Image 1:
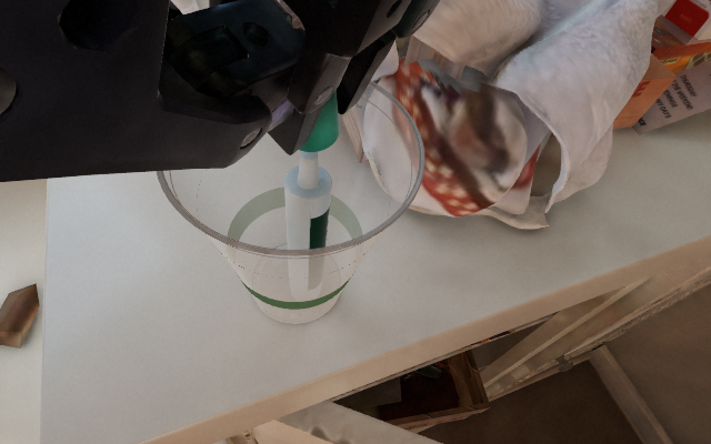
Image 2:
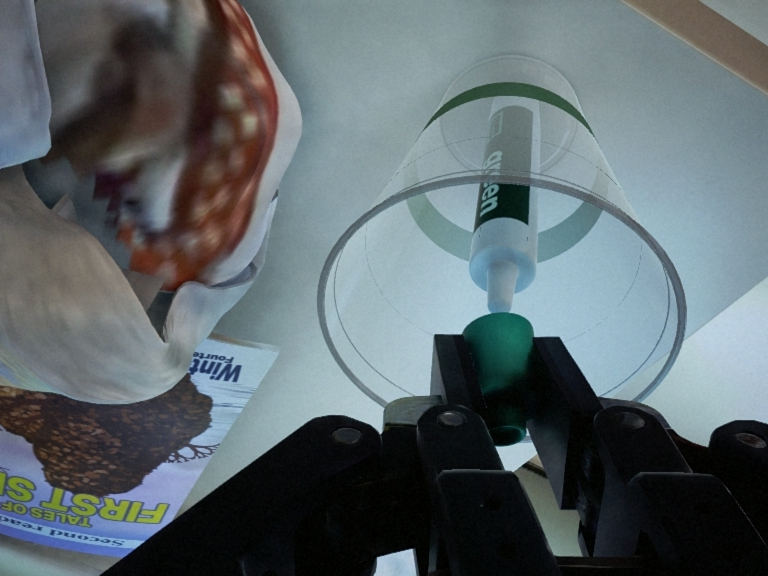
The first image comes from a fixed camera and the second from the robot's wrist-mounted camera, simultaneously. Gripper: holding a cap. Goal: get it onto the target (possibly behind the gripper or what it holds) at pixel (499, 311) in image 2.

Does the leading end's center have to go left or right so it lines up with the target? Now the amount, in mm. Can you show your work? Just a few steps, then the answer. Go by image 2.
Leading end at [496, 332], target at [499, 311]
Gap along the axis ≈ 9.3 mm
Pushed straight on, it lands at [497, 306]
Its miss has a component of 1.6 px left
Scale that way ≈ 4.06 px/mm
Offset = 1.6 / 4.06 = 0.4 mm
So: 0.4 mm right
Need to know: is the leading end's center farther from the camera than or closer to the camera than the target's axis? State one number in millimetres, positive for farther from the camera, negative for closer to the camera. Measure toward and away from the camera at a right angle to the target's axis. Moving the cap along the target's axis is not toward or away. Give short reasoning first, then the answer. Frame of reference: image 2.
Image 2: leading end at [496, 332], target at [499, 311]
Image 1: leading end at [314, 133], target at [309, 151]
Let g be the gap along the axis, d the offset away from image 2's camera, and s the offset to the right in image 2
s ≈ -0.4 mm
In image 2 it looks 5.2 mm out along the axis: 0.68 g + 0.73 d = 5.2
In image 1 it looks 1.4 mm across the axis (right is positive): -0.76 d - 0.65 s = 1.4
Solving: g = 9.3 mm, d = -1.5 mm
So: -1.5
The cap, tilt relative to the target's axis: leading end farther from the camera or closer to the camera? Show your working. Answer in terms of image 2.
If it were straight, the cap would be seen about 44° from end-on
It's seen about 54° from end-on
Its back end leans 54 - 44 = 10° farther from the camera, so its leading end points closer to the camera
So: Closer
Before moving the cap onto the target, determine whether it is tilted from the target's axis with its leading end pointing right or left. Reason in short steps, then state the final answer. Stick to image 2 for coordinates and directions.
Leading end at [496, 332]
20 mm back along its center line: [501, 405]
If it were straight, that would be at [491, 396]
The difference has a component of 9.9 px right
At about 4.6 px/mm, that's 9.9 / 4.6 = 2.2 mm
Its back end leans asin(2.2 / 20) = 6° that way, so its leading end points left
So: Left
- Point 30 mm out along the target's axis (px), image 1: [311, 78]
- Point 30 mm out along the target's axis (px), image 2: [493, 403]
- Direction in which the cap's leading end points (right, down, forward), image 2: [0.04, -0.77, 0.63]
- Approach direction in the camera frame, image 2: [0.16, -0.65, 0.74]
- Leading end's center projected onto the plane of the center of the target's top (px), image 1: [313, 153]
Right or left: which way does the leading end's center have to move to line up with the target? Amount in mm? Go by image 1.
1.4 mm left
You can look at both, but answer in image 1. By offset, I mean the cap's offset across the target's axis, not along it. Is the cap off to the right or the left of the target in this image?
The right
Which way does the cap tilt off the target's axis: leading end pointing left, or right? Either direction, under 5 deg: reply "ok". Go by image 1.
Right
